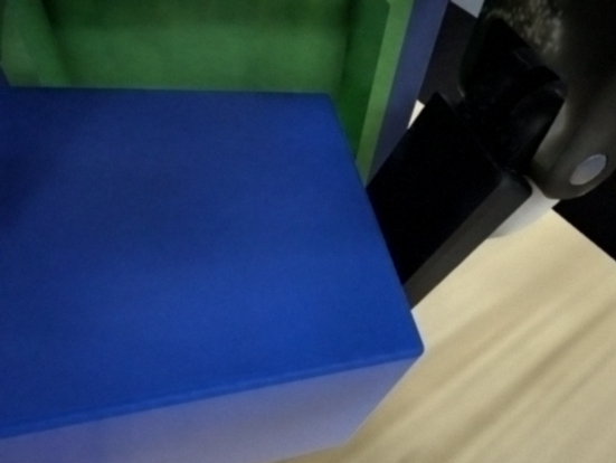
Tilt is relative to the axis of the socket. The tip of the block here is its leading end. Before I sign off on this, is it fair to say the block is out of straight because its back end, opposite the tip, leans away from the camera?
Yes
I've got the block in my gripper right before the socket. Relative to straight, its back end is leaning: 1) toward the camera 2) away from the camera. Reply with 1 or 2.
2
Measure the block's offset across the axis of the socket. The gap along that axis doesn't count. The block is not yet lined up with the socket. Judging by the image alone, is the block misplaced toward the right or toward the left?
Toward the left
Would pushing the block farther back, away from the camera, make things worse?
Yes
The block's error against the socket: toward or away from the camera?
Away
